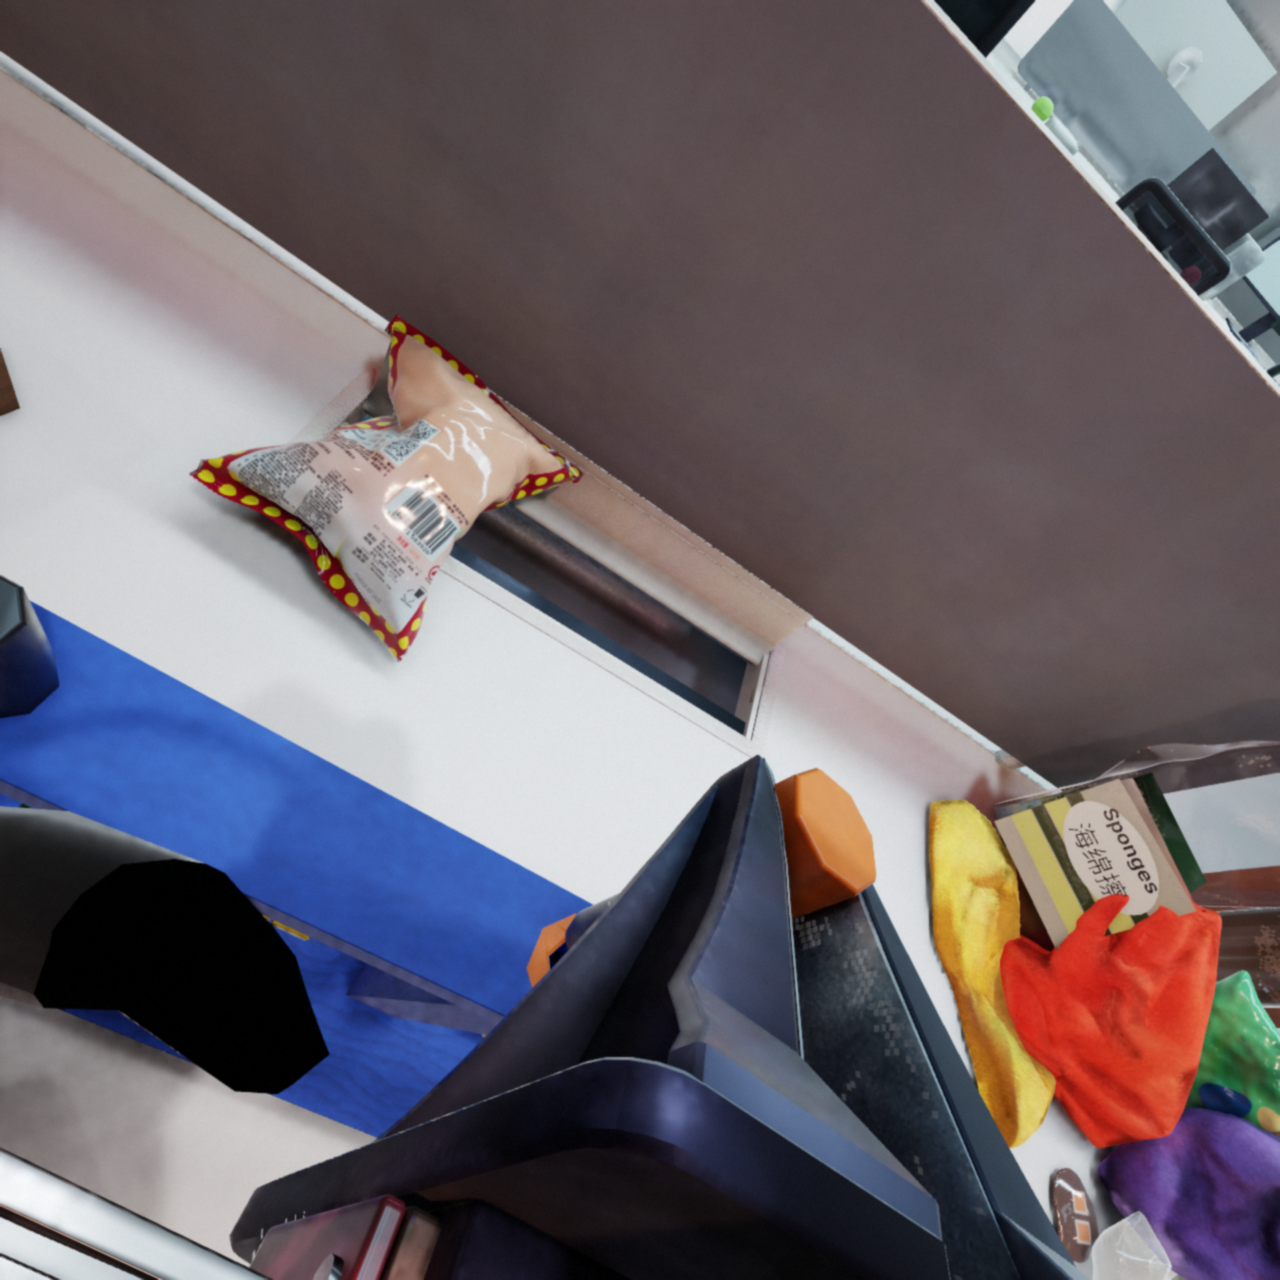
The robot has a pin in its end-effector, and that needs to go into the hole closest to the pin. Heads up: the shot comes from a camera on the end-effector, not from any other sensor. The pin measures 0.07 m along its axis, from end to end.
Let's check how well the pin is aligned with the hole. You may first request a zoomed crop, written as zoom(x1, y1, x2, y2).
zoom(440, 840, 660, 1060)
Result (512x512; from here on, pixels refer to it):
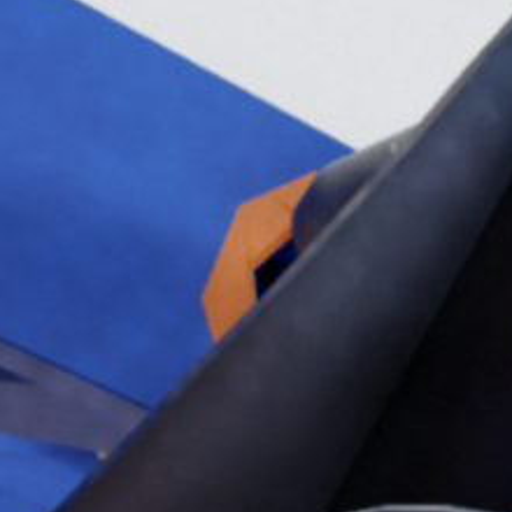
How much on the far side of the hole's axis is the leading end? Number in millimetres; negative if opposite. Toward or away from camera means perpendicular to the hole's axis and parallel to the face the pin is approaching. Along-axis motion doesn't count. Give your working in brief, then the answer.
Leading end at (317, 231), hole at (311, 297)
Gap along the axis ≈ 13.9 mm
Pushed straight in, it lands at (258, 238)
Its miss has a component of 51.8 px to the near side
Scale that way ≈ 9.06 px/mm
Offset = 51.8 / 9.06 = 5.7 mm
=> -5.7
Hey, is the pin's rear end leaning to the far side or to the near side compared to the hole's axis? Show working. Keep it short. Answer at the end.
Leading end at (317, 231)
10 mm back along its center line: (384, 202)
If it were straight, that would be at (365, 225)
The difference has a component of 21.7 px to the far side
At about 9.88 px/mm, that's 21.7 / 9.88 = 2.2 mm
Its rear end leans asin(2.2 / 10) = 13° that way, so its leading end points to the near side
=> far side
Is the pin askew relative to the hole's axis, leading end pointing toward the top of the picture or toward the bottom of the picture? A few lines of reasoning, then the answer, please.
Leading end at (317, 231)
10 mm back along its center line: (384, 202)
If it were straight, that would be at (365, 225)
The difference has a component of 22.2 px toward the top of the picture
At about 12.11 px/mm, that's 22.2 / 12.11 = 1.8 mm
Its rear end leans asin(1.8 / 10) = 10° that way, so its leading end points toward the bottom of the picture
=> down
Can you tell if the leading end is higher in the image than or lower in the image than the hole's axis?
higher
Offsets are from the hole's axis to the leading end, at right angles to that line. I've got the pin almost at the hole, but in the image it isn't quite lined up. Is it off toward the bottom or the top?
top
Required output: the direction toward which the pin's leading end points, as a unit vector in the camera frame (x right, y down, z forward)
[-0.66, 0.51, 0.55]
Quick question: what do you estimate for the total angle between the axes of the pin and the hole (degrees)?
17°
